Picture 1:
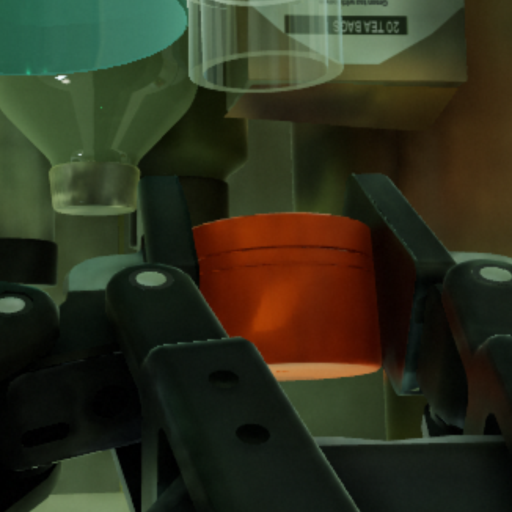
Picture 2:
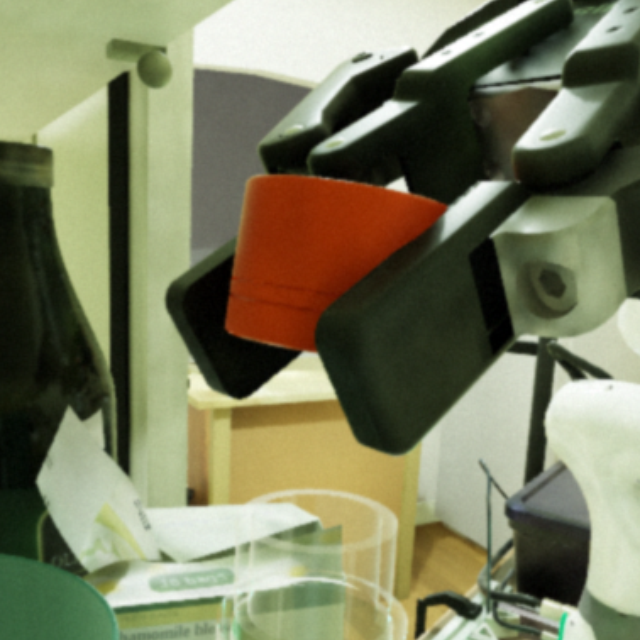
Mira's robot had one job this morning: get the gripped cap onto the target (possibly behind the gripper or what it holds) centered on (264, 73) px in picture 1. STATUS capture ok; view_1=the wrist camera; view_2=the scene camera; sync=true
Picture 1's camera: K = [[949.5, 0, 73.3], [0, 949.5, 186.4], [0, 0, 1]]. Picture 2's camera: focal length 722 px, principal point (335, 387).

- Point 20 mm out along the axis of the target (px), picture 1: (268, 188)

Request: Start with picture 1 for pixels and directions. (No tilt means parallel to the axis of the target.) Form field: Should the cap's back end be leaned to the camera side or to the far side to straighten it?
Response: The back end should be leaned 7° to the far side.
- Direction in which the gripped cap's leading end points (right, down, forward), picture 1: [-0.01, -0.96, 0.28]
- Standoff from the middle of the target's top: 28 mm
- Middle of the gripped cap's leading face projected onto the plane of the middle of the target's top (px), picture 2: (319, 517)

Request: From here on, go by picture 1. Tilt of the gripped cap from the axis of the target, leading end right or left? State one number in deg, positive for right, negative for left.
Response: -2

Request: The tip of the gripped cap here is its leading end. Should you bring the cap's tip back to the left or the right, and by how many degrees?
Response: The right, 2°
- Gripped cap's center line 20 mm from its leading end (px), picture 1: (279, 357)
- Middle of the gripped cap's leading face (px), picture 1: (271, 236)
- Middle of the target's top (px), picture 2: (317, 517)
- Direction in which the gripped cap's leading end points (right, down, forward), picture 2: [-0.16, 0.98, 0.14]
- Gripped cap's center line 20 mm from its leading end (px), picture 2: (348, 212)
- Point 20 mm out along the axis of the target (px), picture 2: (323, 397)
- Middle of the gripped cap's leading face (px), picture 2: (328, 345)
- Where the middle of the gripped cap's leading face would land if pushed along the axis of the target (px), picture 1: (266, 72)
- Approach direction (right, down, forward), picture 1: [0.00, -0.99, 0.16]
